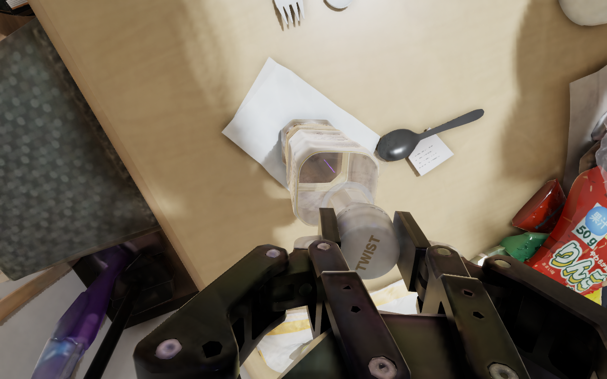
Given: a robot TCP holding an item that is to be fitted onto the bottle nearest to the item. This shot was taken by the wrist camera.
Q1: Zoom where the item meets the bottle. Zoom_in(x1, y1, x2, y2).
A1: zoom_in(290, 160, 410, 280)
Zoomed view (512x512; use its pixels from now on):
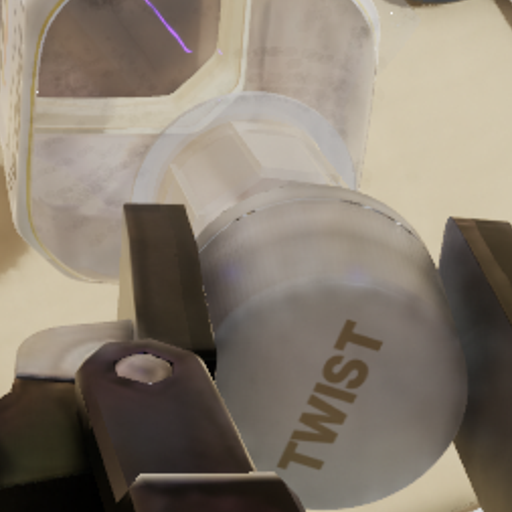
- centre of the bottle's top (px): [280, 261]
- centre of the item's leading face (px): [304, 304]
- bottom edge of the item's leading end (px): [296, 418]
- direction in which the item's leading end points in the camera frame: [0.02, -0.36, 0.93]
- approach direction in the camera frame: [-0.11, -0.32, 0.94]
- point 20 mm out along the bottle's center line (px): [325, 333]
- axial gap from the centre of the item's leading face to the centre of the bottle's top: 12.2 mm
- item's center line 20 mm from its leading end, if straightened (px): [355, 387]
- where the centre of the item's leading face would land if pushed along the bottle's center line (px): [277, 262]
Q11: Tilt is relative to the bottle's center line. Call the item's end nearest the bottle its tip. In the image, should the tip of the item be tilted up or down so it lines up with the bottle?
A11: down
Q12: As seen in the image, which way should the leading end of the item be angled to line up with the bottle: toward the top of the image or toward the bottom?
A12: bottom
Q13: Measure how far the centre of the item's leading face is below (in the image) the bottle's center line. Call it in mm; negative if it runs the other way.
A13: 0.2
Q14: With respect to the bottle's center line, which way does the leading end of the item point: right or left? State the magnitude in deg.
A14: right, 8 degrees
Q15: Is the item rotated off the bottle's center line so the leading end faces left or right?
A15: right
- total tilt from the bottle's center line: 8 degrees
